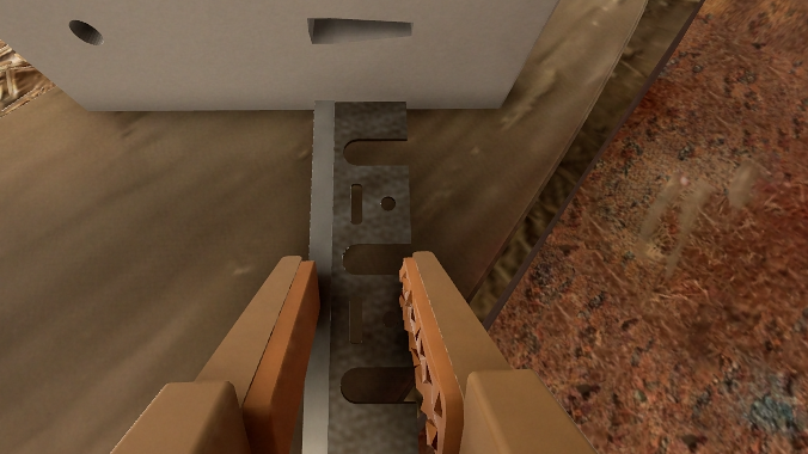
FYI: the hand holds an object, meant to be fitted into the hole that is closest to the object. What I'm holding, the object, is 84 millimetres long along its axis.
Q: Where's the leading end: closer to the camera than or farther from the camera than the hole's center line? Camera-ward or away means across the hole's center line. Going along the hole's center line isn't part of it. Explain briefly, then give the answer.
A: Leading end at (360, 103), hole at (360, 31)
Gap along the axis ≈ 22.0 mm
Pushed straight in, it lands at (360, 45)
Its miss has a component of 14.5 px farther from the camera
Scale that way ≈ 3.26 px/mm
Offset = 14.5 / 3.26 = 4.4 mm
Answer: farther
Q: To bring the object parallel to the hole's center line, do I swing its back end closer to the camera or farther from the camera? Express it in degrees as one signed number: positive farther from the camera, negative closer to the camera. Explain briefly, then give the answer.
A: If it were straight, the object would be seen about 46° from end-on
It's seen about 56° from end-on
Its back end leans 56 - 46 = 10° farther from the camera, so its leading end points closer to the camera
Answer: -10
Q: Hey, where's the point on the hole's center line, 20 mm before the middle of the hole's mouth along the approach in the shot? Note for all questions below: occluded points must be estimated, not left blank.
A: (360, 84)
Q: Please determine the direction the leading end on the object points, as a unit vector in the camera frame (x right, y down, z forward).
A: [-0.01, -0.98, 0.21]
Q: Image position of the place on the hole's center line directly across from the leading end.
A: (359, 90)
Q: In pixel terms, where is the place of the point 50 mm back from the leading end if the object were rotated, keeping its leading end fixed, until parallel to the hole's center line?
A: (358, 290)
